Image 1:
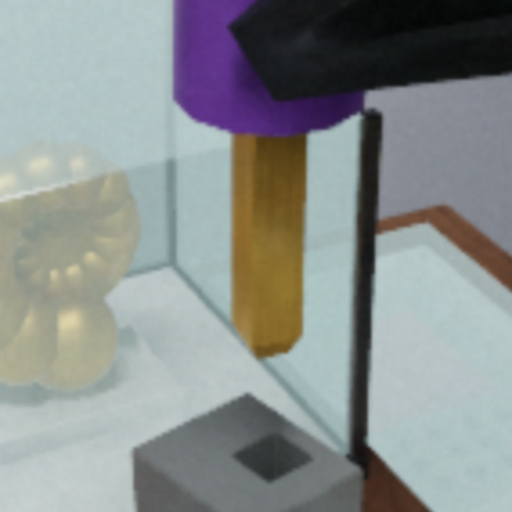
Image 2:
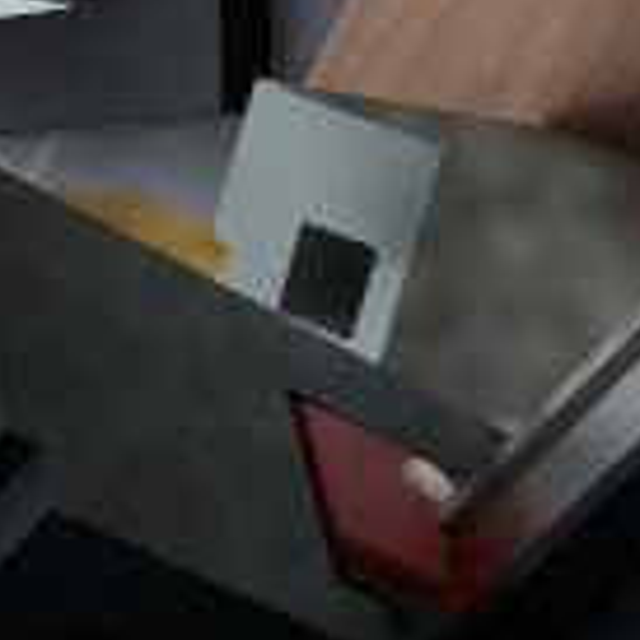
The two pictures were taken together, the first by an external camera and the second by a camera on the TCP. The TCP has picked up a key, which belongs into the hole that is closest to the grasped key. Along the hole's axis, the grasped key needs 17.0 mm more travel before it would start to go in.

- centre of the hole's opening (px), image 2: (326, 280)
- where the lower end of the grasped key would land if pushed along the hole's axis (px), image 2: (324, 272)
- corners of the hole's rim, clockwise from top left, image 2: (302, 220), (378, 249), (351, 342), (275, 311)
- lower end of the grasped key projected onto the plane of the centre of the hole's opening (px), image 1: (266, 456)
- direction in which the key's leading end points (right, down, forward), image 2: [0.53, 0.03, 0.85]
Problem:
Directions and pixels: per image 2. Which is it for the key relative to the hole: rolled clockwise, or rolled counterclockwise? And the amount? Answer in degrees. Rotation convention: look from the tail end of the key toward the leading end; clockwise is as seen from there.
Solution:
clockwise, 17°
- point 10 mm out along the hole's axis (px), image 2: (256, 275)
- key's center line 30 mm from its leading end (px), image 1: (269, 134)
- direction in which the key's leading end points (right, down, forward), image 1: [-0.12, 0.79, 0.59]
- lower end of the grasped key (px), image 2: (202, 263)
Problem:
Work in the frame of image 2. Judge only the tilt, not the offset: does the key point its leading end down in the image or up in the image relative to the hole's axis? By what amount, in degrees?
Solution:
0°
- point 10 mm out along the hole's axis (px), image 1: (272, 394)
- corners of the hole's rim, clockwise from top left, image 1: (229, 455), (275, 431), (315, 458), (269, 483)
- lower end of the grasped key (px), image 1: (266, 348)
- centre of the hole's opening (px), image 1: (272, 457)
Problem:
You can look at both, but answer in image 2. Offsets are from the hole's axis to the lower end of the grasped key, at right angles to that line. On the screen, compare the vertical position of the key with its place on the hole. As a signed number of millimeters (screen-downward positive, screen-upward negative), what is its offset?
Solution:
-0.7 mm
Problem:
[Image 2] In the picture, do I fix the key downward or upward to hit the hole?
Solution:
Fix it downward in the picture.
